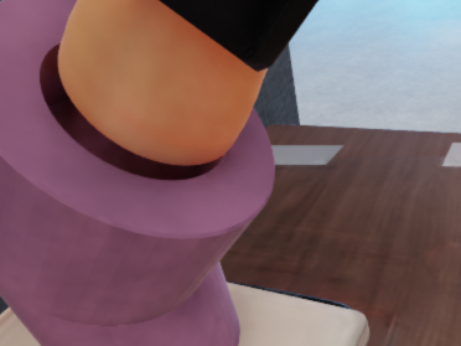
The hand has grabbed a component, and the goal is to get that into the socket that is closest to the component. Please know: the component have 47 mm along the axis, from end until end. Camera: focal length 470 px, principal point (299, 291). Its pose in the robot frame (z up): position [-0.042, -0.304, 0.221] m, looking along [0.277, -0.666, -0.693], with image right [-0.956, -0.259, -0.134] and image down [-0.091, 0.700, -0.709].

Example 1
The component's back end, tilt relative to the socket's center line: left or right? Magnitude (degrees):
right, 1°
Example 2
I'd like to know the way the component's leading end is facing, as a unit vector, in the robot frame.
[0.68, 0.00, -0.74]
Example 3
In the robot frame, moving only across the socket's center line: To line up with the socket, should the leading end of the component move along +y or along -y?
+y
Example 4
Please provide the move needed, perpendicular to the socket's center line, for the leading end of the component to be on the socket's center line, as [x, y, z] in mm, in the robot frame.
[0.5, 2.2, 0.5]
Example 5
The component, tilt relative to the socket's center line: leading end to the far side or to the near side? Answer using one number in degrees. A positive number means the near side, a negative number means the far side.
0
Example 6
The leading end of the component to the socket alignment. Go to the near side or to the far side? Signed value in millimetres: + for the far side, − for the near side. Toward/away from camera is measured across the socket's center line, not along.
-2.0
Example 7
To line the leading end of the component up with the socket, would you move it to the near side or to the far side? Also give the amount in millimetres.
near side, 2.0 mm
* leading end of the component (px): (155, 98)
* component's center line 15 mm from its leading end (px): (182, 37)
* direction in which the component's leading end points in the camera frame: [-0.55, 0.46, 0.69]
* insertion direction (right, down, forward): [-0.54, 0.47, 0.70]
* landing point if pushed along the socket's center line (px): (152, 105)
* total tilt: 1°
